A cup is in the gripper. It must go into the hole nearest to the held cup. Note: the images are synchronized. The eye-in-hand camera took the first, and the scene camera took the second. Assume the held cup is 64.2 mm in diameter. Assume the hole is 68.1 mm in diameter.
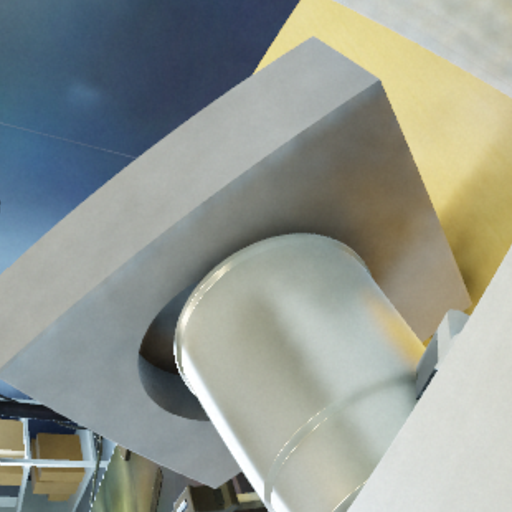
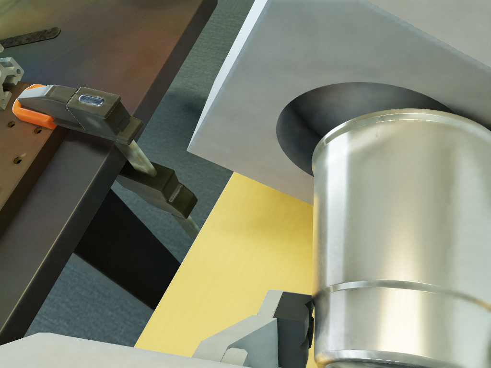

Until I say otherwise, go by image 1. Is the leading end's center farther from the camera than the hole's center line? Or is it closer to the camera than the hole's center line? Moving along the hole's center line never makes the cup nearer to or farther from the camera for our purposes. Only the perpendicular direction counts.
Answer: closer
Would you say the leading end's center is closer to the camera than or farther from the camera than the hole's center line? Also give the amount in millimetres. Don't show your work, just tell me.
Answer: 6.3 mm closer
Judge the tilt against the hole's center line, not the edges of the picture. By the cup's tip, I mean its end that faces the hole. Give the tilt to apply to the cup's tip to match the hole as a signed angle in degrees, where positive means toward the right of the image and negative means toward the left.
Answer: +3°
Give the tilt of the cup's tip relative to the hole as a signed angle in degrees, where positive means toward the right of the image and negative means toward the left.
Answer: -3°
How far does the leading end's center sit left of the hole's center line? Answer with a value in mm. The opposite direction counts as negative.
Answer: -11.8
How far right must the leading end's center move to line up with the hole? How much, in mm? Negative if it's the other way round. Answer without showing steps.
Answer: -11.8
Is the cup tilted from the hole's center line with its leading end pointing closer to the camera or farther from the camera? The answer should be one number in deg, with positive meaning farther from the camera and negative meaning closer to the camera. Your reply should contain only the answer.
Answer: 5
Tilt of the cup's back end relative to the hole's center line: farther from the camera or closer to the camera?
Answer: closer
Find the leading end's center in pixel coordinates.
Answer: (279, 329)
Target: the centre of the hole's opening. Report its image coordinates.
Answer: (246, 350)
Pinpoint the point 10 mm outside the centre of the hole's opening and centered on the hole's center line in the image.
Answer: (257, 373)
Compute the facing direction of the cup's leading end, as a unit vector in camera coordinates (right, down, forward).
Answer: [-0.53, -0.47, 0.71]
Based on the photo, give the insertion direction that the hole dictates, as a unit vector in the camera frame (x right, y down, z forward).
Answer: [-0.50, -0.56, 0.66]
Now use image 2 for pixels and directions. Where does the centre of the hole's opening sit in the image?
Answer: (368, 147)
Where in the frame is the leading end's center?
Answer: (403, 167)
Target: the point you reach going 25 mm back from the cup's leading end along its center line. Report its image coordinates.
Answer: (402, 230)
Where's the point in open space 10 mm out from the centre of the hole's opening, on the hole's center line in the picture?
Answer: (363, 171)
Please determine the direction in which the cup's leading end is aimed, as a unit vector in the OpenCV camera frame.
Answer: [0.18, -0.85, 0.50]
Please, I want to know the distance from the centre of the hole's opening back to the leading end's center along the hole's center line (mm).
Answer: 3.9
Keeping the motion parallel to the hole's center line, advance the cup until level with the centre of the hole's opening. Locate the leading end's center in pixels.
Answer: (404, 158)
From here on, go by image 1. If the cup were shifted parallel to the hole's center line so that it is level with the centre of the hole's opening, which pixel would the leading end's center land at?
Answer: (274, 320)
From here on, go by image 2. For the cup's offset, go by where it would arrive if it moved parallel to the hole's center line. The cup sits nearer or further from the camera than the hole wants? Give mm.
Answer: Further, 3.7 mm.
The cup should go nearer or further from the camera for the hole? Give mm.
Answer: Nearer, 3.7 mm.
